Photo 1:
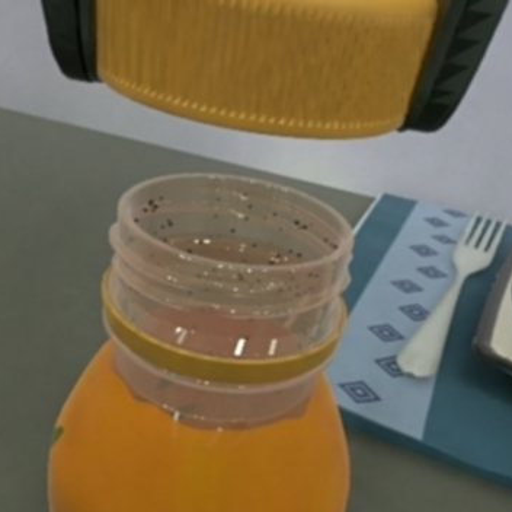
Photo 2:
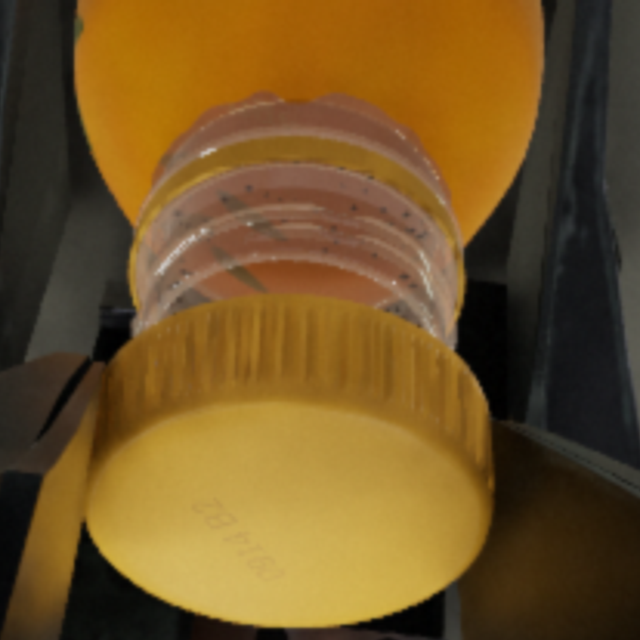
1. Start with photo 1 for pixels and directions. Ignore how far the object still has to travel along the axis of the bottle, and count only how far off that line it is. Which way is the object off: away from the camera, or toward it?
away
